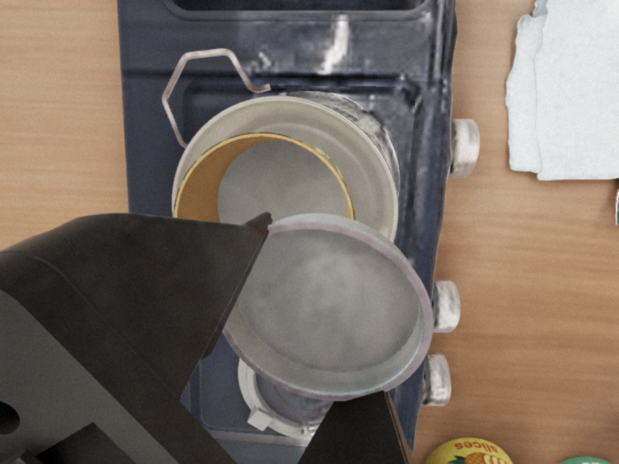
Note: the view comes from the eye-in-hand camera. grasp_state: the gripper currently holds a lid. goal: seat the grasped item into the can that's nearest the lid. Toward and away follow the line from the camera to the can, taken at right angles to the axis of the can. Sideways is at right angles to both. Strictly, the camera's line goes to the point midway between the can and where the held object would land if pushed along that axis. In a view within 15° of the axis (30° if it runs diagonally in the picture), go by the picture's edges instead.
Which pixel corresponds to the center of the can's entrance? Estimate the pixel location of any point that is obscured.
(263, 226)
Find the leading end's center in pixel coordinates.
(323, 299)
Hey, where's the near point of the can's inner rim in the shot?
(294, 142)
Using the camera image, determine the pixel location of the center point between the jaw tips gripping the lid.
(313, 308)
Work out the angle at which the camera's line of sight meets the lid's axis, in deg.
37
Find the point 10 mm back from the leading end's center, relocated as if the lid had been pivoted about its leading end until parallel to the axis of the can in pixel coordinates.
(322, 312)
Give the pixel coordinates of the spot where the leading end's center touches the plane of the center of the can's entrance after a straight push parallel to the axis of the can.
(325, 283)
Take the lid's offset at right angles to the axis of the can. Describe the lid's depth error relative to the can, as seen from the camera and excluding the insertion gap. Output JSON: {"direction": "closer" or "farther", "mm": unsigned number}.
{"direction": "farther", "mm": 10.5}
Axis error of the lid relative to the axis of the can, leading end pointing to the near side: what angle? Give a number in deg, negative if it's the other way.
17
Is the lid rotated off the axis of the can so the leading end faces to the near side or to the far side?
near side
